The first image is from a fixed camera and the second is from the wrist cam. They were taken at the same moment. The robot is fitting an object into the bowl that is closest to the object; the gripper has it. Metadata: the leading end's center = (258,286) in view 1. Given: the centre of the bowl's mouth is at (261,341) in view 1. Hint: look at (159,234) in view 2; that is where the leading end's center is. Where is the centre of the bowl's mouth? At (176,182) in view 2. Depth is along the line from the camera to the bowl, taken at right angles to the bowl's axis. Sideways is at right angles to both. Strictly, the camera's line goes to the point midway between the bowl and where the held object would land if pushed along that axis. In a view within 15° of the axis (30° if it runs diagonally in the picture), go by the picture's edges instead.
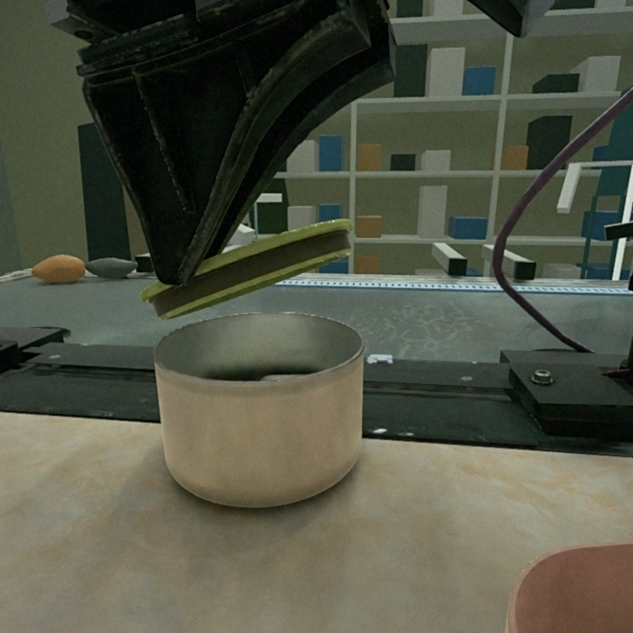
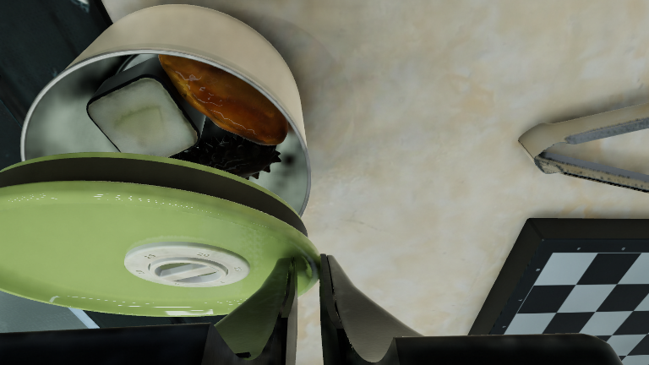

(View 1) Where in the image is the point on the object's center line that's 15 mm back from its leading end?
(249,260)

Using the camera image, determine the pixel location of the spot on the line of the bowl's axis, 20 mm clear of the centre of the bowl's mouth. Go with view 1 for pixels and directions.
(260,306)

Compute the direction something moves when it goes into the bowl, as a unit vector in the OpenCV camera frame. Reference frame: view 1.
[0.00, 0.97, 0.26]

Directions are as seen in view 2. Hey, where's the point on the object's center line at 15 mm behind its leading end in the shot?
(152,275)

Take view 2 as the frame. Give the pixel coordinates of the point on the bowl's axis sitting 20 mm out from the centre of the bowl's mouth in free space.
(166,214)

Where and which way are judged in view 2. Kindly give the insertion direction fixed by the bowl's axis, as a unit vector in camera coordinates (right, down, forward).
[-0.09, -0.60, 0.79]

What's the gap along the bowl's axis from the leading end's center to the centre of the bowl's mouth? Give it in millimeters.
30.8 mm

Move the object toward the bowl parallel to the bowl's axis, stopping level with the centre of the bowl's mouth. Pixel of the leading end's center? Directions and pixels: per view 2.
(176,184)

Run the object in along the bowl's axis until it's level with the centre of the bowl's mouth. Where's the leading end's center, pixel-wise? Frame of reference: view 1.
(260,341)

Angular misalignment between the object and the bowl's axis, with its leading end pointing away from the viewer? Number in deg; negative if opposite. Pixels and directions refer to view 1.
-13

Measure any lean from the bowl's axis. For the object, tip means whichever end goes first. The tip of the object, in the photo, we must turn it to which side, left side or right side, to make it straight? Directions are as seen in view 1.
left

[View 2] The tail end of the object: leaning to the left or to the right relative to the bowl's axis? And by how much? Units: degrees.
right, 7°

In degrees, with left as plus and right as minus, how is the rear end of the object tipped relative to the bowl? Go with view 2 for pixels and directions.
-7°

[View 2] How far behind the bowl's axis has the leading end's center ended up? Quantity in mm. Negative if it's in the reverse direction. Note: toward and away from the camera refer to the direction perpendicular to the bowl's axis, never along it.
+0.6
